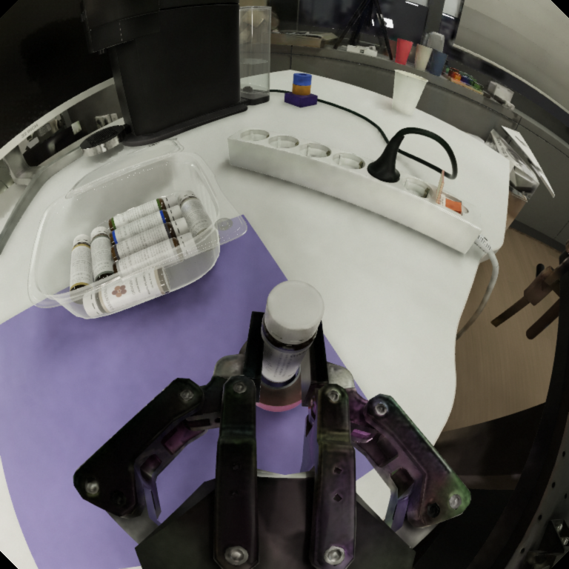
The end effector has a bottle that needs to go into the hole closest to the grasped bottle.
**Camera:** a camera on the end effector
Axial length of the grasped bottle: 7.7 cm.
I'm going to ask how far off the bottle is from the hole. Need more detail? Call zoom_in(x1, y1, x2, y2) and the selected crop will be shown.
zoom_in(210, 300, 330, 420)
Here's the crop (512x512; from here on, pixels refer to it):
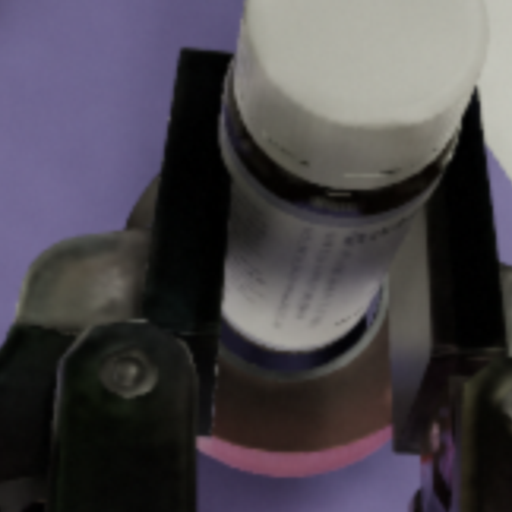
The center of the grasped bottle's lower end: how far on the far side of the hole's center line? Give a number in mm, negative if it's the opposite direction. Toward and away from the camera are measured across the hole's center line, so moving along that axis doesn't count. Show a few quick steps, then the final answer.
Bottom at [289, 279], hole at [291, 282]
Gap along the axis ≈ 2.4 mm
Pushed straight in, it lands at [289, 283]
Its miss has a component of 1.1 px closer to the camera
Scale that way ≈ 6.48 px/mm
Offset = 1.1 / 6.48 = 0.2 mm
So: -0.2
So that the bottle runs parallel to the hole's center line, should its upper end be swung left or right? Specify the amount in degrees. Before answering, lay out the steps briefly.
Bottom at [289, 279]
50 mm back along its center line: [331, 141]
If it were straight, that would be at [301, 139]
The difference has a component of 30.0 px right
At about 9.59 px/mm, that's 30.0 / 9.59 = 3.1 mm
Its upper end leans asin(3.1 / 50) = 4° that way, so its bottom points left
So: Left, 4°
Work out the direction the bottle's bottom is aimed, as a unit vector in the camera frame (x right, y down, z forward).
[-0.11, 0.56, 0.82]
